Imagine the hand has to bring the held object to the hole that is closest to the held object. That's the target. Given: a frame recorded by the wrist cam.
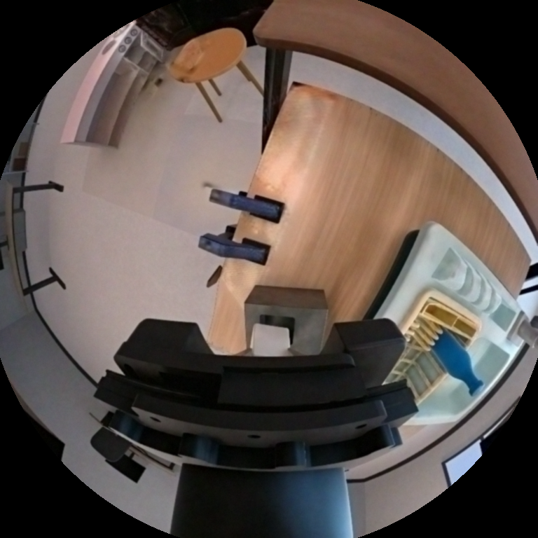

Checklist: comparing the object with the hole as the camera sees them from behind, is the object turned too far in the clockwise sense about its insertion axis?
Yes
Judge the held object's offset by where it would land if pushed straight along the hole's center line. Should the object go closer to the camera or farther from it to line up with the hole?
Closer
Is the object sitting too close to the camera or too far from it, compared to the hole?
Too far
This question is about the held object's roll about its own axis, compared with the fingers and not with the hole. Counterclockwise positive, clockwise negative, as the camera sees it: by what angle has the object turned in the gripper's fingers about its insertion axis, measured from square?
-10°
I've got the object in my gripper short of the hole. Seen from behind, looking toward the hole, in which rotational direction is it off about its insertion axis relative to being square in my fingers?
Clockwise
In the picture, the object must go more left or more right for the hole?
More right
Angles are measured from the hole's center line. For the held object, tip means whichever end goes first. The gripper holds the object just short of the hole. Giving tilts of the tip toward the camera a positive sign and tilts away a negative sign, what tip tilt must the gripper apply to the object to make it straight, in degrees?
+14°
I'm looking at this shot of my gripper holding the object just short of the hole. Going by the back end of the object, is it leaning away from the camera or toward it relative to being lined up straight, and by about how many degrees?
Toward the camera, 14°
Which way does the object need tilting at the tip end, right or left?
Right
